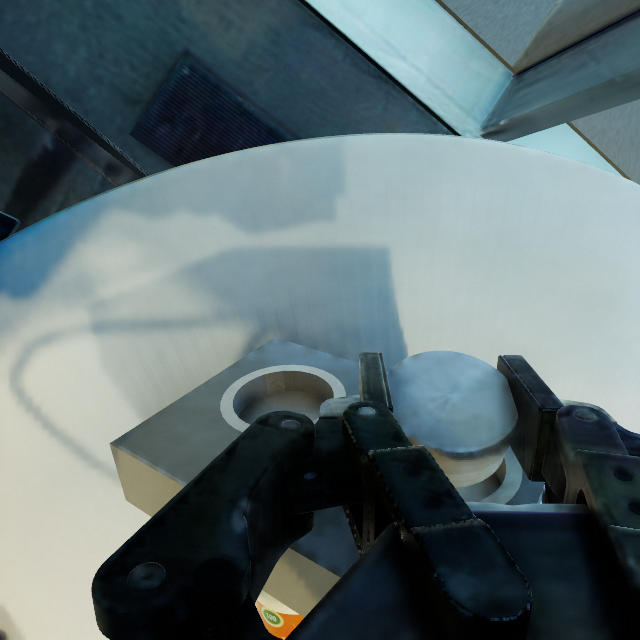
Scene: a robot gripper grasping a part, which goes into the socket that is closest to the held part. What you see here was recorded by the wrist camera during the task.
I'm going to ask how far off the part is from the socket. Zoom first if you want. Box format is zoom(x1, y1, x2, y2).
zoom(300, 320, 590, 610)
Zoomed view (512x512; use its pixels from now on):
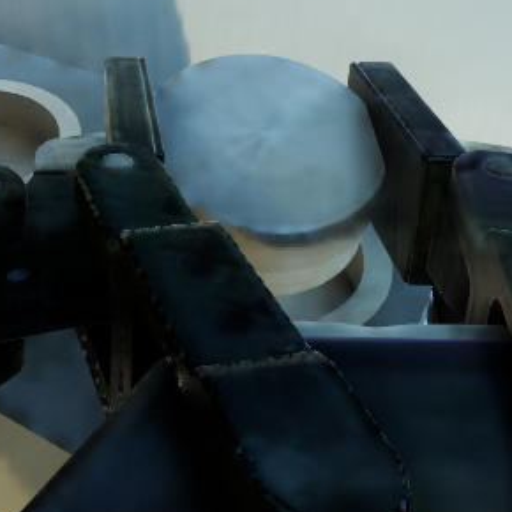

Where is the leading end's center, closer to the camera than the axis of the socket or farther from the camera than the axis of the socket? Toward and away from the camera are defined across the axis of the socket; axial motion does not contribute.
Closer

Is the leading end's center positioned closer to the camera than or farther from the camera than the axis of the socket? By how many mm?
5 mm closer

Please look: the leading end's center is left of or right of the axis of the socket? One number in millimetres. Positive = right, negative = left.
0

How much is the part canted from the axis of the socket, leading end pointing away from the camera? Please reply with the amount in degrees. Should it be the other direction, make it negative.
13

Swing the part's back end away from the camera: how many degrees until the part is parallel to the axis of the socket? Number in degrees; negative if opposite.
13

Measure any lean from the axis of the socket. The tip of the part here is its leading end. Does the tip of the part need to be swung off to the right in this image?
Yes.
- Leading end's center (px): (251, 201)
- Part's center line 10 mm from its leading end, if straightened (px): (254, 154)
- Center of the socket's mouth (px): (250, 244)
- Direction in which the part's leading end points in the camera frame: [0.05, 0.77, 0.64]
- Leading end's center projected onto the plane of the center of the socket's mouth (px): (247, 263)
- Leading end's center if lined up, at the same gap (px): (254, 182)
